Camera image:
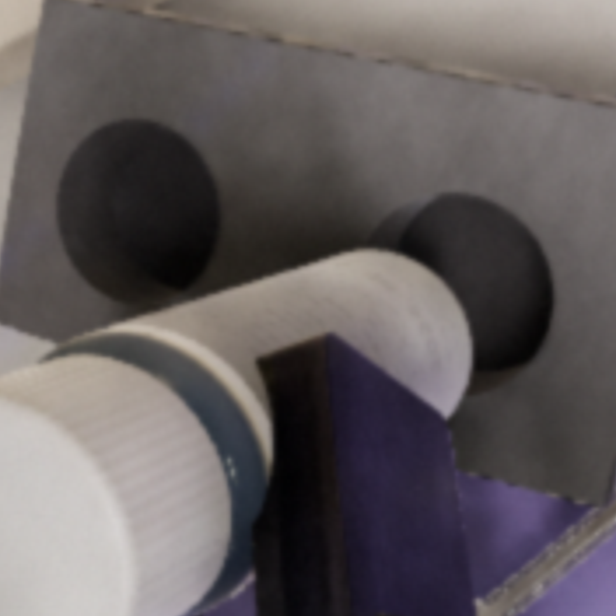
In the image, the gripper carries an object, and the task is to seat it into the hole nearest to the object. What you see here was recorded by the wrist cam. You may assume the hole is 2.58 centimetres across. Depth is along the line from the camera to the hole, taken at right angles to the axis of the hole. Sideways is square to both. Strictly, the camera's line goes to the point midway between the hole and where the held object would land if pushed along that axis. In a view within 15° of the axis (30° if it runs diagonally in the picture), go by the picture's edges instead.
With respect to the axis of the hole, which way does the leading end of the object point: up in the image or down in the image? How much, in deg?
Up, 0.3°

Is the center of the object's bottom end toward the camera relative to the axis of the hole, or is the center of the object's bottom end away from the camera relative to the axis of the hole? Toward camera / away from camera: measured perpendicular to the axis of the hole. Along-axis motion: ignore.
Away

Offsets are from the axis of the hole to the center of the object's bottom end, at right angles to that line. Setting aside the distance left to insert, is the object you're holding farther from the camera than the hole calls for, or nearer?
Farther

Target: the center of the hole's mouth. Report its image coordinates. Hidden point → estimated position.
(451, 295)

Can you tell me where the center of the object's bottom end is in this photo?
(380, 345)

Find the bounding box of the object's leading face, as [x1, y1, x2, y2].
[290, 249, 475, 439]

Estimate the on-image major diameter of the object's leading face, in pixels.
193 px

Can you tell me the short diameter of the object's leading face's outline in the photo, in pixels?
181 px

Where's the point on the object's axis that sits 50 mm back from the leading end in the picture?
(188, 449)

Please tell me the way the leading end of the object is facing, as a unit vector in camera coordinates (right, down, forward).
[0.39, 0.07, 0.92]

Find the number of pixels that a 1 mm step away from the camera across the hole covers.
7.7

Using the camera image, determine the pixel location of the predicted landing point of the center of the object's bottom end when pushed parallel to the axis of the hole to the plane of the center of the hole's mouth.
(403, 333)

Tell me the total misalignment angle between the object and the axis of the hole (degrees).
0.3°
